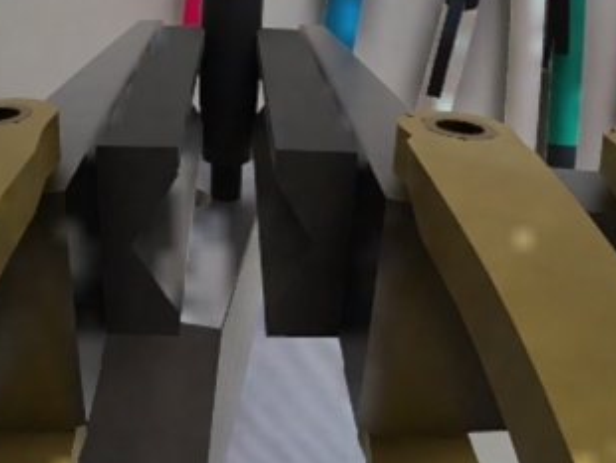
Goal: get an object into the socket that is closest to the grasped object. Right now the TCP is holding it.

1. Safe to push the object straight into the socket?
Not yet. Swing the object's rear end 4.7 degrees right, pivoting on its leading end. Shift the object 9 mm left. Then guide it straight in.
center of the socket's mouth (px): (177,196)
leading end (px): (225,195)
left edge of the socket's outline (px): (144,192)
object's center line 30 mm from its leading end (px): (230,36)
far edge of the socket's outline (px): (179,184)
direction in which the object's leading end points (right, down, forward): [-0.06, 0.89, 0.44]
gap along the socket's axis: 1 mm
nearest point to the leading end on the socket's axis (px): (177,191)
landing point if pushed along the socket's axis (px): (225,199)
